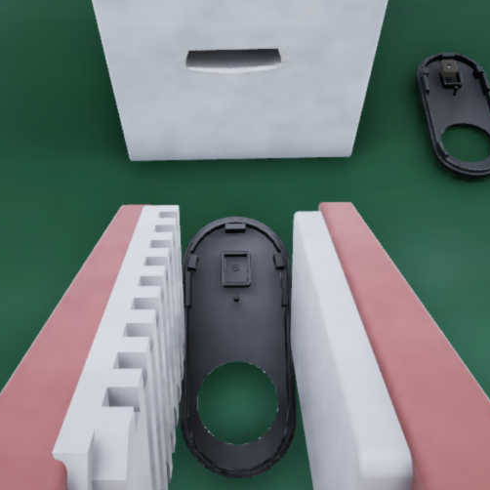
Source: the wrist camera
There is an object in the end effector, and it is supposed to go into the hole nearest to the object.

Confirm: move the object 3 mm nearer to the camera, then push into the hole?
Not yet. That move goes the wrong way. Swing the object's rear end 17.9° nearer to the camera, pivoting on its leading end. Shift the object 3 mm further from the camera. Then slide it straight in.

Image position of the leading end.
(235, 216)

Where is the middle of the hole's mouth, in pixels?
(233, 61)

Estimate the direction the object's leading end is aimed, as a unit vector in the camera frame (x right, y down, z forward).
[-0.01, -0.97, 0.23]

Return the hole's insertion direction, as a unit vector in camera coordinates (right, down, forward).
[0.00, -0.85, 0.52]

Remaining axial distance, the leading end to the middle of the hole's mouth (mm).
33 mm

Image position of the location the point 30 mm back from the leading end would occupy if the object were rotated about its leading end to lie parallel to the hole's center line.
(239, 449)

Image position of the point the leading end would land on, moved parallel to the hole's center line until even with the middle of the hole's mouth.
(232, 45)
